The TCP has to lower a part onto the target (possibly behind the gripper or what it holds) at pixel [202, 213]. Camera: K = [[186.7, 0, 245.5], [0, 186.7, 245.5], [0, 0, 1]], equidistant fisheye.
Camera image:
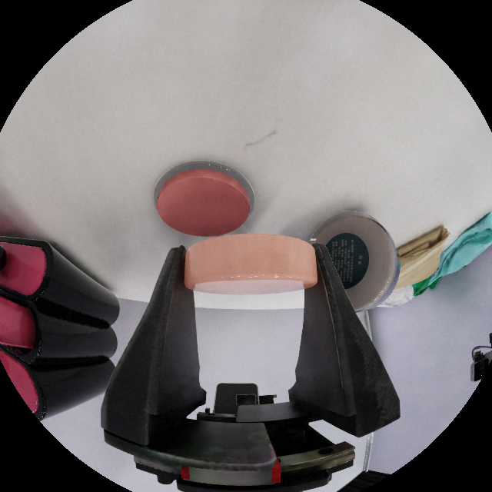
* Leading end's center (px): (250, 258)
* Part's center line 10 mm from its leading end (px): (250, 281)
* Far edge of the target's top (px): (206, 237)
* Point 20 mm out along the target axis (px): (199, 248)
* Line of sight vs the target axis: 52°
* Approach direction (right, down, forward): [-0.05, -0.88, 0.47]
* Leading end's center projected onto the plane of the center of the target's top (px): (247, 211)

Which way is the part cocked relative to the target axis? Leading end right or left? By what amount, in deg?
Right, 1°

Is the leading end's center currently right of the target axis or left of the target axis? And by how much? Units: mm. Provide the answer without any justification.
Right, 22.7 mm

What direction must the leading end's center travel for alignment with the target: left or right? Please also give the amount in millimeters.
Left, 22.7 mm

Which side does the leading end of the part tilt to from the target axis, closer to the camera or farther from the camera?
Closer

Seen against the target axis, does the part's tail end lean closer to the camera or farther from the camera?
Farther
